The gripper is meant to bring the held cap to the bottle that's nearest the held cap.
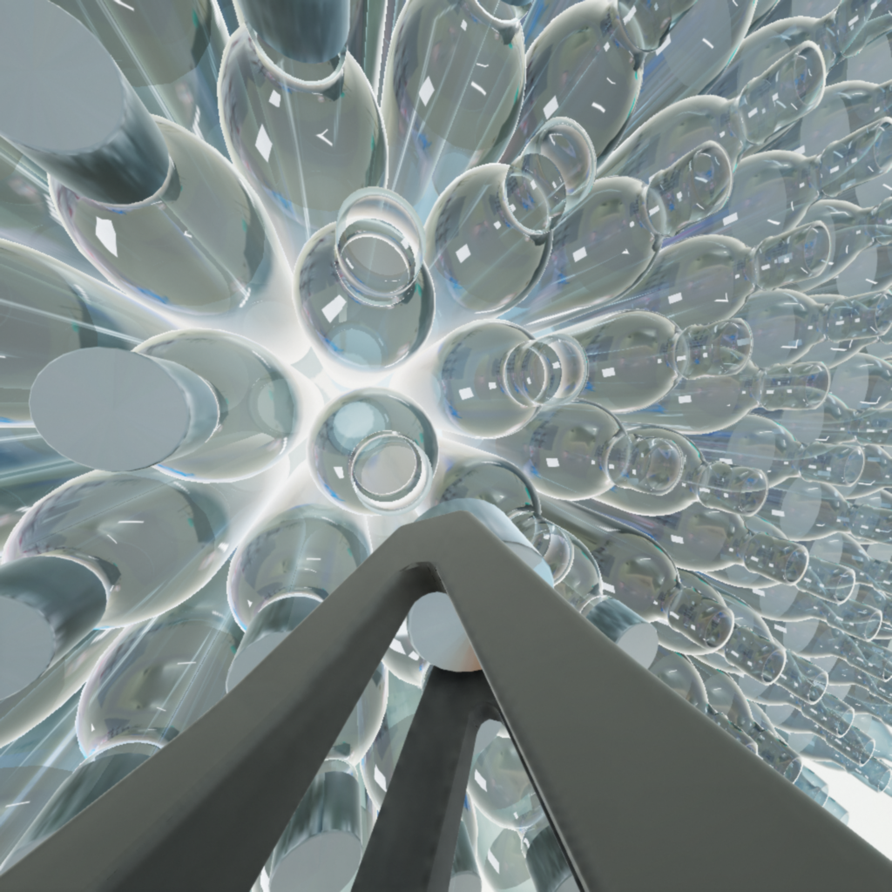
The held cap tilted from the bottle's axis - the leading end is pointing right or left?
right
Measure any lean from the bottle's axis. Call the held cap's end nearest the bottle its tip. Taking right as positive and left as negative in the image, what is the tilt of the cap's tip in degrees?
4°
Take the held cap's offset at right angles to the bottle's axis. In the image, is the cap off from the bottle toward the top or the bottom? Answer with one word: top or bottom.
bottom
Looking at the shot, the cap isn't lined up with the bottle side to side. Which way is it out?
Right
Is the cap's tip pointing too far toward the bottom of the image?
No
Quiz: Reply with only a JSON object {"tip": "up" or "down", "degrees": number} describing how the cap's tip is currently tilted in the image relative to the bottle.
{"tip": "up", "degrees": 9}
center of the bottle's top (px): (394, 478)
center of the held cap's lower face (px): (458, 553)
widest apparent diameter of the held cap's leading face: 123 px
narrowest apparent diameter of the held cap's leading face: 99 px
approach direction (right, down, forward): [-0.32, -0.13, 0.94]
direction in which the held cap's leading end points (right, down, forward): [-0.25, -0.28, 0.93]
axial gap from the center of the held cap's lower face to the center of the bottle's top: 30 mm
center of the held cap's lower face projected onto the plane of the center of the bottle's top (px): (425, 510)
